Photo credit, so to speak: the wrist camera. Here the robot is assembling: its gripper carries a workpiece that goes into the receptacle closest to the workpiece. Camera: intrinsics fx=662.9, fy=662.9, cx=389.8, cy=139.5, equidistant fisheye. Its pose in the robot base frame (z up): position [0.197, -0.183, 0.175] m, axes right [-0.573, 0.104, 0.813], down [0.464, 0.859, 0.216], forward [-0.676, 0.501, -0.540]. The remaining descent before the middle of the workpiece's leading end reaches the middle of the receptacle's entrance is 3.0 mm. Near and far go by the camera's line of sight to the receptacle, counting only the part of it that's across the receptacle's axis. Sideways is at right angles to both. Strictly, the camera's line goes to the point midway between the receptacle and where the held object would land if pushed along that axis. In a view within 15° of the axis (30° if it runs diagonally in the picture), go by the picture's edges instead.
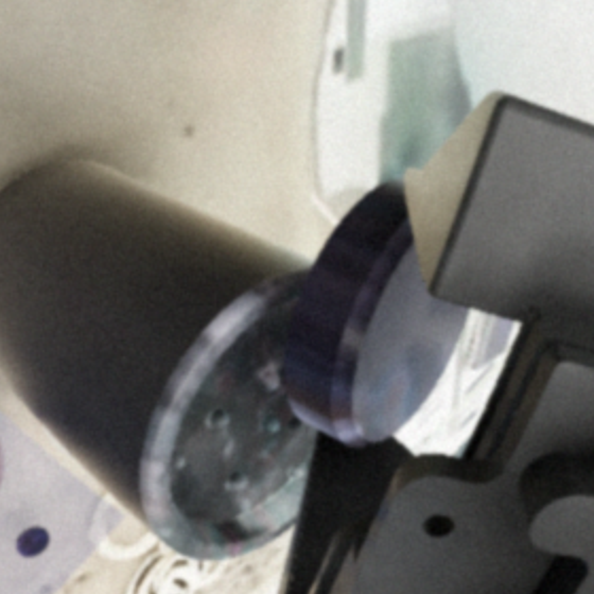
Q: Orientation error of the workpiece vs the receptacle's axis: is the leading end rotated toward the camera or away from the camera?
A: toward

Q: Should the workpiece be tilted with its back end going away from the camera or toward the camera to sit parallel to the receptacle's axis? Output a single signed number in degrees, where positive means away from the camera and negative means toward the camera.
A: -4

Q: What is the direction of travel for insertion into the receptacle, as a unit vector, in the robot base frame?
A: [0.00, 0.00, -1.00]

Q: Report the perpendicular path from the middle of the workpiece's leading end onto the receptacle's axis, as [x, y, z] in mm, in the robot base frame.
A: [29.4, 13.6, 0.0]

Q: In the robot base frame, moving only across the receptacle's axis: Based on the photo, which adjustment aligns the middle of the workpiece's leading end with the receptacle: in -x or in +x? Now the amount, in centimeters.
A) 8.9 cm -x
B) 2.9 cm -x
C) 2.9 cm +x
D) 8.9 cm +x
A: C

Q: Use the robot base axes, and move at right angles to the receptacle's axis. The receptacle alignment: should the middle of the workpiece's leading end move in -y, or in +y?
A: +y

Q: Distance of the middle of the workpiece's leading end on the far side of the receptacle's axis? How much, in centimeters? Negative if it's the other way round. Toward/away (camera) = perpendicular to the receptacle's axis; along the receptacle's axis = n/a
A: 0.3

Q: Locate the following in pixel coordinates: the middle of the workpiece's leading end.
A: (369, 306)

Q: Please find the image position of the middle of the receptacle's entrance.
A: (284, 427)

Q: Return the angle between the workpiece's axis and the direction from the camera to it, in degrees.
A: 65°

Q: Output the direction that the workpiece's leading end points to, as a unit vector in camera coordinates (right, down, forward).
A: [-0.85, -0.24, 0.48]
